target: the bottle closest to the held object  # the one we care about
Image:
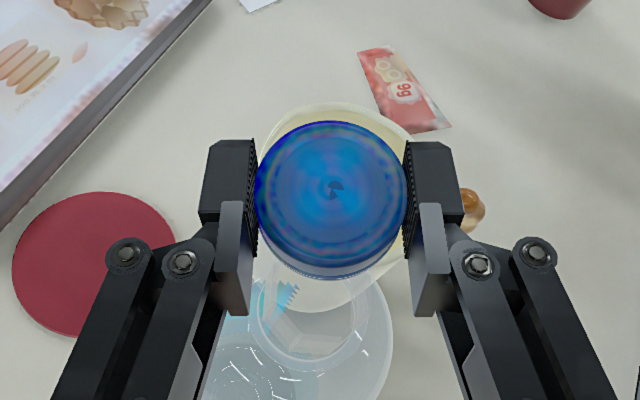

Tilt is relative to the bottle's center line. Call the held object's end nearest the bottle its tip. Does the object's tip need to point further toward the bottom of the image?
Yes

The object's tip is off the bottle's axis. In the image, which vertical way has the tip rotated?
Up

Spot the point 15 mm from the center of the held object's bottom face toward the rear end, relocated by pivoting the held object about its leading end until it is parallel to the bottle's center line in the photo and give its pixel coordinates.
[346, 180]

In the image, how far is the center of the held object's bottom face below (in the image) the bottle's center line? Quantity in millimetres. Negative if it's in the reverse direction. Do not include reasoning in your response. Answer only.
-13

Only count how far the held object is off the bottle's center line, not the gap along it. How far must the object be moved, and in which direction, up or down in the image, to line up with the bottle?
13 mm down

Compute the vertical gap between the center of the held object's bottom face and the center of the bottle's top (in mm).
15 mm

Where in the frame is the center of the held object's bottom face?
[328, 212]

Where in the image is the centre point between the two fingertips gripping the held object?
[330, 158]

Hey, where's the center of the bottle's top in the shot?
[322, 289]

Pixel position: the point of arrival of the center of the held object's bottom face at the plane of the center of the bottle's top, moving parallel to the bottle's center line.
[314, 238]

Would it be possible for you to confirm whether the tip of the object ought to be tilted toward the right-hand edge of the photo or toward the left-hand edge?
It ought to be tilted toward the left-hand edge.

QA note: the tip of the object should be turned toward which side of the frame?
Left

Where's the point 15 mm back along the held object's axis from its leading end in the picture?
[330, 191]
